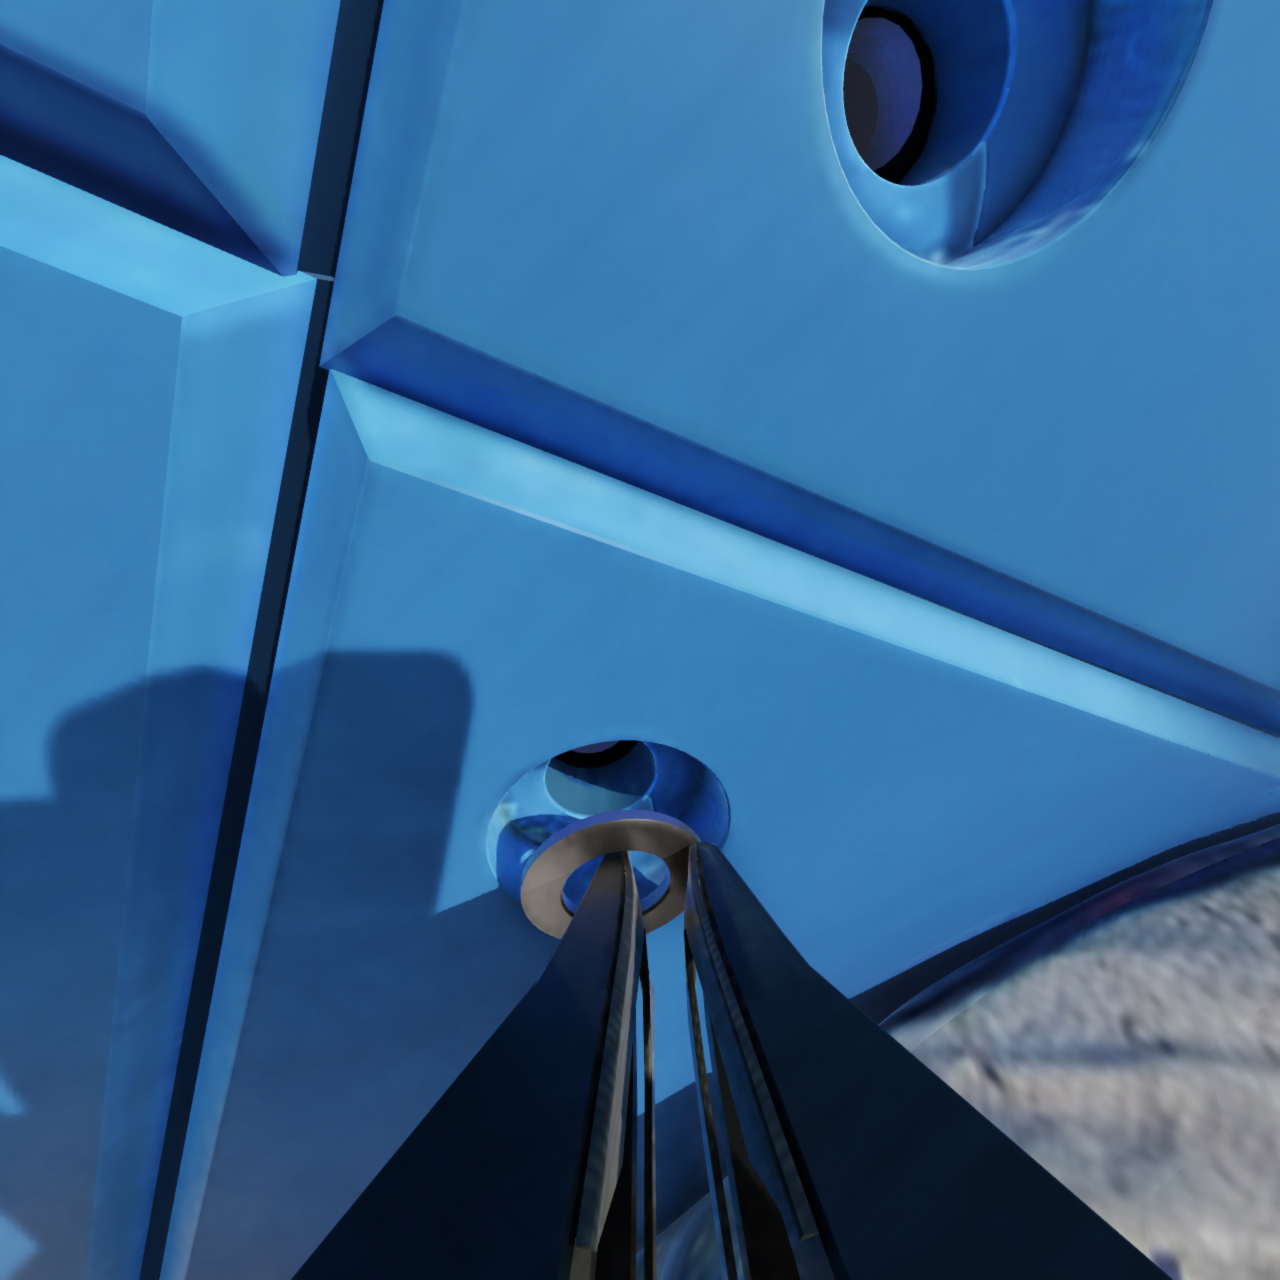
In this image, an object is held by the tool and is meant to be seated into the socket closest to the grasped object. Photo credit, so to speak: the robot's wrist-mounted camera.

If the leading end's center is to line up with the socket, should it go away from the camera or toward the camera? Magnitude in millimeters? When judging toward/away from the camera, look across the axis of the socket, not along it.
Toward, 3.7 mm

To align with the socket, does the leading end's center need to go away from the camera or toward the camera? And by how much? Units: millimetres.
Toward, 3.7 mm
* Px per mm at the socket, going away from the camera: 4.3
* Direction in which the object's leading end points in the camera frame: [-0.19, -0.52, 0.83]
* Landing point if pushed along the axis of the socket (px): (611, 854)
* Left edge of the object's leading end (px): (521, 895)
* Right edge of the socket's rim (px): (731, 813)
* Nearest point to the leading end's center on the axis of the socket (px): (616, 858)

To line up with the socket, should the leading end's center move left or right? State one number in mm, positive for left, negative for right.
-0.7

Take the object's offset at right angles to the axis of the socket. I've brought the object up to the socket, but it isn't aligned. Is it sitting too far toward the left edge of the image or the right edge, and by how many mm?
The left edge, 0.7 mm
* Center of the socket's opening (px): (612, 838)
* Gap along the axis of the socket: 4.2 mm
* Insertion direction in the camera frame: [-0.17, -0.47, 0.86]

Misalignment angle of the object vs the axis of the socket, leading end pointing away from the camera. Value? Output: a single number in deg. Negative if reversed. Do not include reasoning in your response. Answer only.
-3

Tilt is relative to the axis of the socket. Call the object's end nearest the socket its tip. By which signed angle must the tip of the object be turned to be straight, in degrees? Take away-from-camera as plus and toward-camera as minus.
+3°
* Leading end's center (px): (614, 874)
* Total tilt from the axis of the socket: 3°
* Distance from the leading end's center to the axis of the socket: 3.7 mm
